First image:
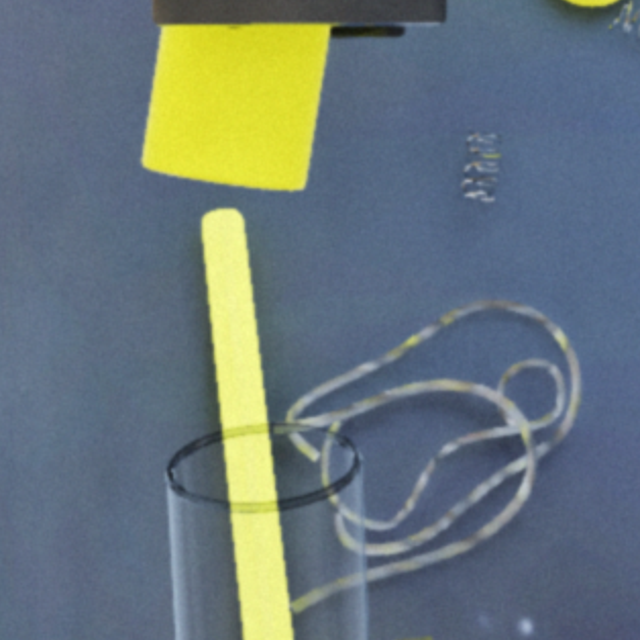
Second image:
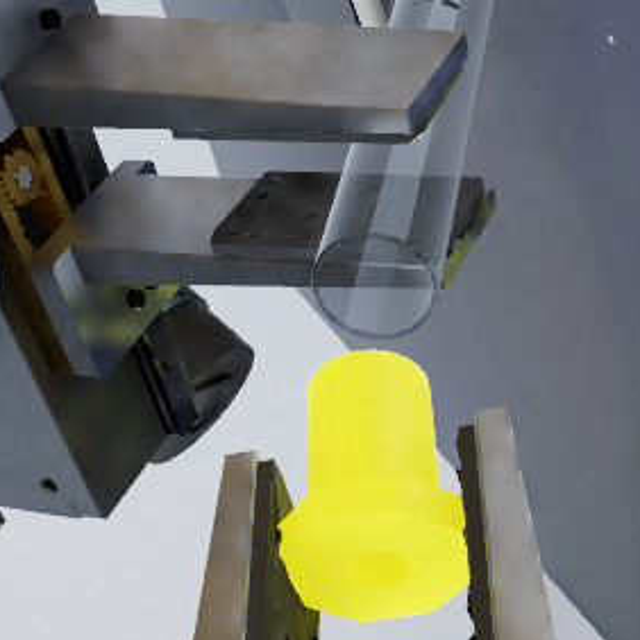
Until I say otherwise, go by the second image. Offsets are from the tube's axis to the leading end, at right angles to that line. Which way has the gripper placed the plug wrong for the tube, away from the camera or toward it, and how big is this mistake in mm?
Toward the camera, 3.8 mm.
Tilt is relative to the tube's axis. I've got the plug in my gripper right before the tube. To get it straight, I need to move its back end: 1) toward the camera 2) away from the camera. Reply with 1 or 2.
1
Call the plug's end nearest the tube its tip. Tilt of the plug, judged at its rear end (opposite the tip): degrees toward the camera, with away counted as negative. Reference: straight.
-7°
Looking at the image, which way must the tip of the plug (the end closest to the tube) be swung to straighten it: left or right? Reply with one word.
right
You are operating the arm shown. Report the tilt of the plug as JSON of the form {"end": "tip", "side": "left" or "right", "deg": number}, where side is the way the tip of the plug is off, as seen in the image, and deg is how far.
{"end": "tip", "side": "left", "deg": 13}
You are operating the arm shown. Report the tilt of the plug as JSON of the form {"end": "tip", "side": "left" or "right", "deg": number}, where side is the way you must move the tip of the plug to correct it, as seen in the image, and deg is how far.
{"end": "tip", "side": "right", "deg": 13}
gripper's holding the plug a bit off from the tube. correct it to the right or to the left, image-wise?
to the left
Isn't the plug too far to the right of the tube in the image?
Yes
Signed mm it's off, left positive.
-2.5 mm
